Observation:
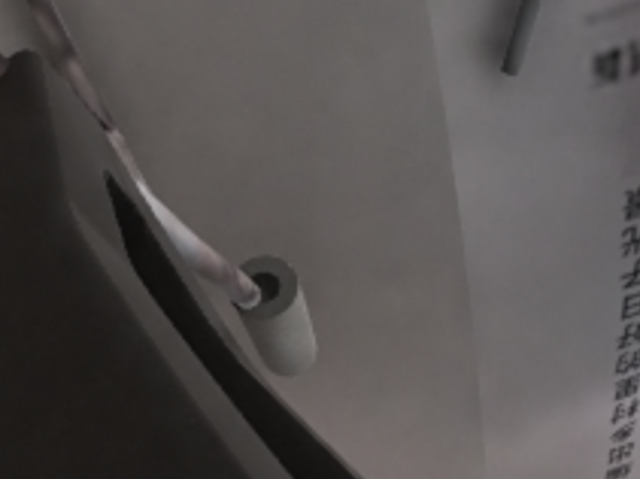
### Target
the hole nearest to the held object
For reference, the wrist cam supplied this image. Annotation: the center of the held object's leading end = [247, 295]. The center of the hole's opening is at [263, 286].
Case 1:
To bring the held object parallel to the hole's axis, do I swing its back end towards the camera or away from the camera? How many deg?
2° away
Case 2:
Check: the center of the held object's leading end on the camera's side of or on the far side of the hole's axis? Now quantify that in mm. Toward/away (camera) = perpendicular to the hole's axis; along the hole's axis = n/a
2.1 mm to the camera's side
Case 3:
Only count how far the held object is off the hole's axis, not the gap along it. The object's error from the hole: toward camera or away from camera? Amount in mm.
Toward camera, 2.1 mm.
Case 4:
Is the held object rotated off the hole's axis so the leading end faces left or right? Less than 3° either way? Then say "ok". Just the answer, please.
right
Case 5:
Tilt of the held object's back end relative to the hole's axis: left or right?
left
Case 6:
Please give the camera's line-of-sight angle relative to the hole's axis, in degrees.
22
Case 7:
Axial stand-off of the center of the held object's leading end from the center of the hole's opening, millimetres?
4.0 mm
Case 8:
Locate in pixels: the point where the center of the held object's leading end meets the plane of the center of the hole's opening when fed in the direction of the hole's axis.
[251, 303]
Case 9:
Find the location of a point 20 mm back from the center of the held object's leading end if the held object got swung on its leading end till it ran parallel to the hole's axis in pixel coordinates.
[228, 253]
